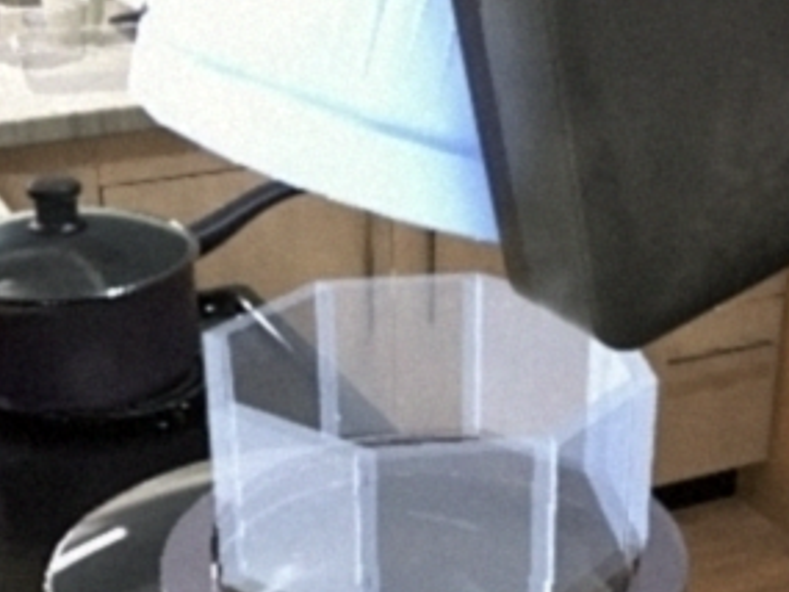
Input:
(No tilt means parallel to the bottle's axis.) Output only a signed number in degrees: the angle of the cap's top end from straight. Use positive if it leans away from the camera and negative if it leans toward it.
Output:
6

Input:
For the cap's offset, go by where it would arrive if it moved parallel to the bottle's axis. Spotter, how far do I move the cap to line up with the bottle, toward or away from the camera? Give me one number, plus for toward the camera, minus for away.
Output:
-3.5 mm

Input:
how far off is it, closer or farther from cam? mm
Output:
closer, 3.5 mm

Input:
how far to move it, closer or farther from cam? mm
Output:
farther, 3.5 mm

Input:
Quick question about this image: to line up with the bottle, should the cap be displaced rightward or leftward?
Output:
It should be displaced leftward.

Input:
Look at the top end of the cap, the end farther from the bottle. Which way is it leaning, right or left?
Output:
Right
